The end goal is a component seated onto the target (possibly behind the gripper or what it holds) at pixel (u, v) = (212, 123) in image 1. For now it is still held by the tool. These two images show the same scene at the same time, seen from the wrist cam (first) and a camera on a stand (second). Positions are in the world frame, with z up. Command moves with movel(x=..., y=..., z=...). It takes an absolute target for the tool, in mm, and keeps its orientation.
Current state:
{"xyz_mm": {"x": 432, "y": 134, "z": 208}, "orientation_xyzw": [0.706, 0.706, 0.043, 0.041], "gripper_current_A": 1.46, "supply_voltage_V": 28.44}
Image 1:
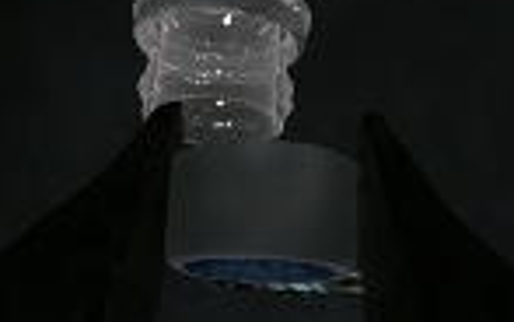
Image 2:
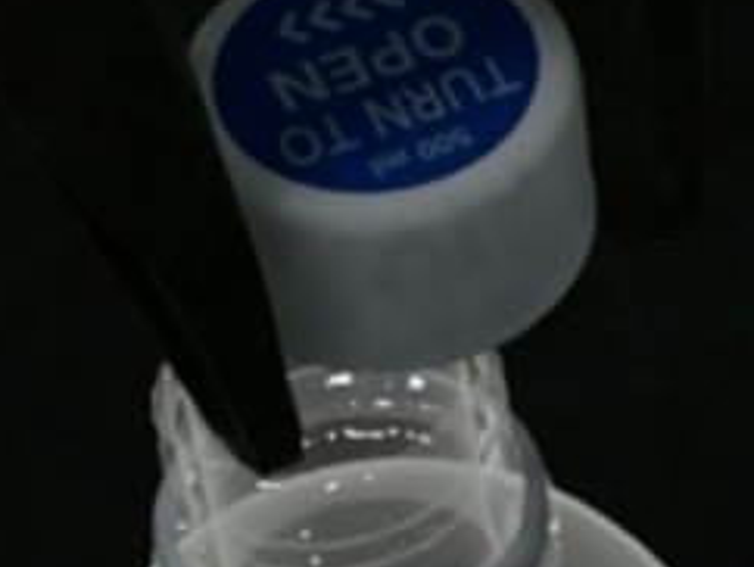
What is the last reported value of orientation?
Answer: [0.706, 0.706, 0.043, 0.041]
